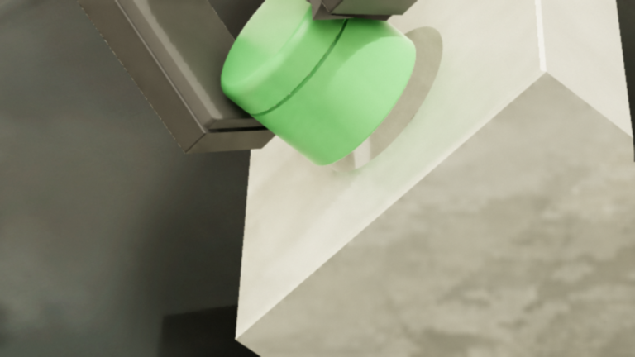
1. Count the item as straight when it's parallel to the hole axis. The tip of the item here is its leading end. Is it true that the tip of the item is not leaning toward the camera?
No

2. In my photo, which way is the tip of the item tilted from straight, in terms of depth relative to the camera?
Toward the camera

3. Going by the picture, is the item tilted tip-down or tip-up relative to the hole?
tip-down

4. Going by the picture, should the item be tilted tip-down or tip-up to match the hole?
tip-up

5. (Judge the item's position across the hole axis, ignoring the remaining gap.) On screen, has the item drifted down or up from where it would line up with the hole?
Down
